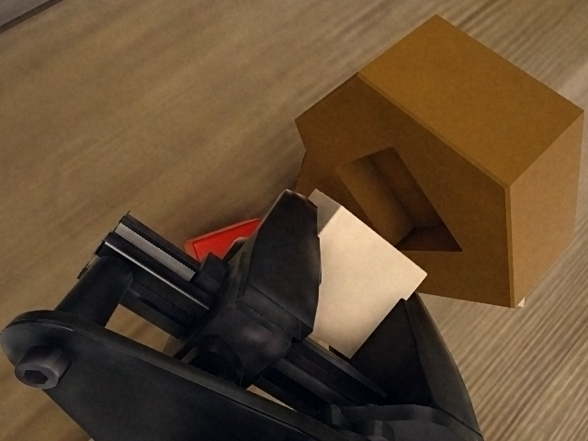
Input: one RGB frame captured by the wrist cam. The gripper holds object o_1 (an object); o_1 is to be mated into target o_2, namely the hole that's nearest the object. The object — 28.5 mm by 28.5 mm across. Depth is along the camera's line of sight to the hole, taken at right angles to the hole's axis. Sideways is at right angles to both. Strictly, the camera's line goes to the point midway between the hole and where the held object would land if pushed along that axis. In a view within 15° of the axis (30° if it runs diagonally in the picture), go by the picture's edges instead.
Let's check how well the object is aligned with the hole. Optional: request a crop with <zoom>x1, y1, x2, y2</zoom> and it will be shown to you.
<zoom>250, 110, 490, 350</zoom>
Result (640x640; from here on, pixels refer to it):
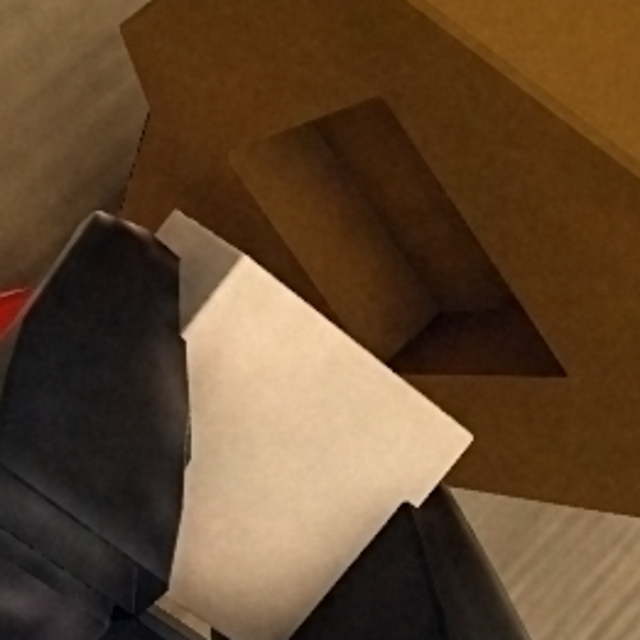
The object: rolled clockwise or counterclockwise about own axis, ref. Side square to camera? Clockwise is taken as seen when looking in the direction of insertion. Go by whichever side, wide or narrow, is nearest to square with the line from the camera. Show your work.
Across its leading end, its midline runs from [205, 227] to [414, 392]
Square to the camera, that would run from [200, 225] to [428, 402]
So it's rolled about 23° clockwise
Answer: clockwise
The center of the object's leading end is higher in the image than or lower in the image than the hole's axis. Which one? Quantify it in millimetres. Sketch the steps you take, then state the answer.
Leading end at [313, 312], hole at [378, 254]
Gap along the axis ≈ 9.8 mm
Pushed straight in, it lands at [378, 253]
Its miss has a component of 1.0 px up in the image
Scale that way ≈ 9.85 px/mm
Offset = 1.0 / 9.85 = 0.1 mm
Answer: 0.1 mm higher
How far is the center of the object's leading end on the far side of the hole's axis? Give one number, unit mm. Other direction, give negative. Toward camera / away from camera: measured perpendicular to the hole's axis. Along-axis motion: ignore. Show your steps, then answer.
Leading end at [313, 312], hole at [378, 254]
Gap along the axis ≈ 9.8 mm
Pushed straight in, it lands at [378, 253]
Its miss has a component of 0.2 px away from the camera
Scale that way ≈ 4.75 px/mm
Offset = 0.2 / 4.75 = 0.0 mm
Answer: 0.0
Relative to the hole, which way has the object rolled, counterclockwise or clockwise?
clockwise
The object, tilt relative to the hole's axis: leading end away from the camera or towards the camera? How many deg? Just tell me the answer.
23° towards
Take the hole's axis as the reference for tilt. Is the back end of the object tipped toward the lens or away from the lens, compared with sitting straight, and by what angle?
Away from the lens, 23°
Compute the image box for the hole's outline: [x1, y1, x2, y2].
[222, 94, 569, 377]
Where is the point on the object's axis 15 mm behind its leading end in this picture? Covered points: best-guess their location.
[219, 429]
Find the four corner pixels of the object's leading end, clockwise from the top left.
[174, 207], [244, 253], [477, 438], [363, 356]
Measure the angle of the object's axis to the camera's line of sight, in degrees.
89
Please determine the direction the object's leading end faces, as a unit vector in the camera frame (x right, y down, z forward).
[0.61, -0.79, -0.07]
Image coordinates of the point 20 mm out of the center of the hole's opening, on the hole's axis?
[242, 378]
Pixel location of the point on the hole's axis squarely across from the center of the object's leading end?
[313, 313]
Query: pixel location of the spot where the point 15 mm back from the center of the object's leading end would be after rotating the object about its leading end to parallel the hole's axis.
[206, 409]
